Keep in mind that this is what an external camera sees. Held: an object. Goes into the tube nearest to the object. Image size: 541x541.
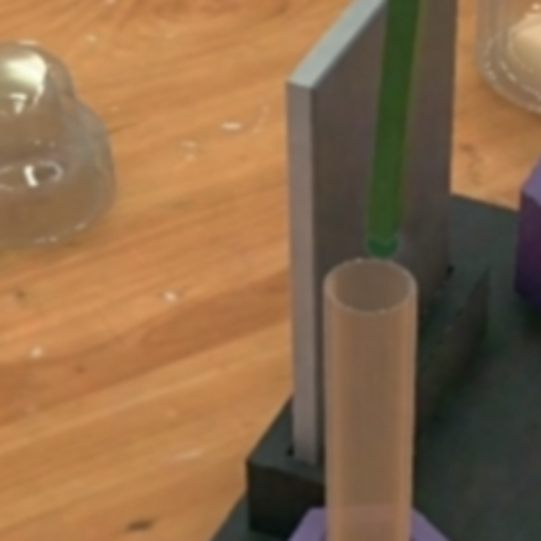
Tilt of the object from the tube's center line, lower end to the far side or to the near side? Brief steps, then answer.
If it were straight, the object would be seen about 52° from end-on
It's seen about 42° from end-on
Its top leans 52 - 42 = 10° to the near side, so its lower end points to the far side
Final answer: far side
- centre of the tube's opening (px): (370, 285)
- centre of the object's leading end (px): (380, 254)
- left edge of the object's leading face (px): (364, 253)
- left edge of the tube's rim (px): (330, 284)
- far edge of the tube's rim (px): (370, 261)
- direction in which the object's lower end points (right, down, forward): [-0.17, 0.57, 0.81]
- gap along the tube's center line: 3.7 mm
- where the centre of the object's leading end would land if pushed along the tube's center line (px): (380, 276)
